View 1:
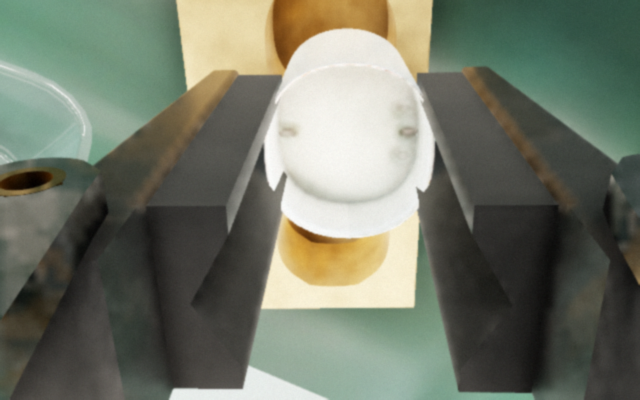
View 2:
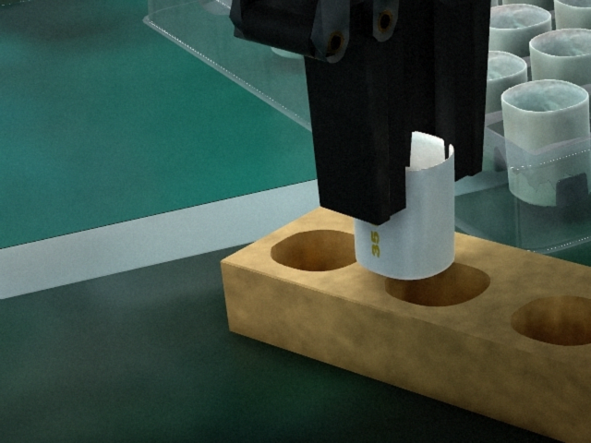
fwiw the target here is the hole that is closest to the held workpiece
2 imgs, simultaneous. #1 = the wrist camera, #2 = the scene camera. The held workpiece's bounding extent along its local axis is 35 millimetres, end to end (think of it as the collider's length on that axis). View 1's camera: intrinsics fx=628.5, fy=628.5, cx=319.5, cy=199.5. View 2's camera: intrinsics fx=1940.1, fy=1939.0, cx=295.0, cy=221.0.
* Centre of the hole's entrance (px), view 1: [330, 49]
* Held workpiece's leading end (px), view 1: [345, 100]
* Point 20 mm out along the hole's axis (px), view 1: [330, 76]
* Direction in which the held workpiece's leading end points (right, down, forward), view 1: [0.02, -0.41, 0.91]
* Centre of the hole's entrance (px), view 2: [436, 283]
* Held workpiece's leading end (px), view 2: [404, 258]
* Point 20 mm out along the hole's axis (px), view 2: [431, 221]
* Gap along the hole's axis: 7.0 mm
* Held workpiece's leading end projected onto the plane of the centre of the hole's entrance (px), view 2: [406, 280]
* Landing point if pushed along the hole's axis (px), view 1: [345, 90]
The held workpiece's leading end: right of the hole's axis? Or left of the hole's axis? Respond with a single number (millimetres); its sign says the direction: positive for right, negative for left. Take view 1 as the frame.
2.8
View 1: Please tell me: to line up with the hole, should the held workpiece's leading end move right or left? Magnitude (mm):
Left, 2.8 mm
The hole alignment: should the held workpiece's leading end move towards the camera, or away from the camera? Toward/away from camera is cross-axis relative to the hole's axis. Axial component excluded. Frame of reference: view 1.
Towards
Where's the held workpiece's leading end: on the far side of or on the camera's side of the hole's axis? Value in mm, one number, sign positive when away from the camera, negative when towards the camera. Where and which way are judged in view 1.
9.2
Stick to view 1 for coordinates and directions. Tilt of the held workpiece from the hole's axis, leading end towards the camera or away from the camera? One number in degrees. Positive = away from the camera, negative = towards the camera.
4
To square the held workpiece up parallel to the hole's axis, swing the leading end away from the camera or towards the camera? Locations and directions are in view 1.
Towards
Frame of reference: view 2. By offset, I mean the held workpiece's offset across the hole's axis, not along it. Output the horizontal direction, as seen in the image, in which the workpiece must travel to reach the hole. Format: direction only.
right
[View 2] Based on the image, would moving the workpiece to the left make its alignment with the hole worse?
Yes
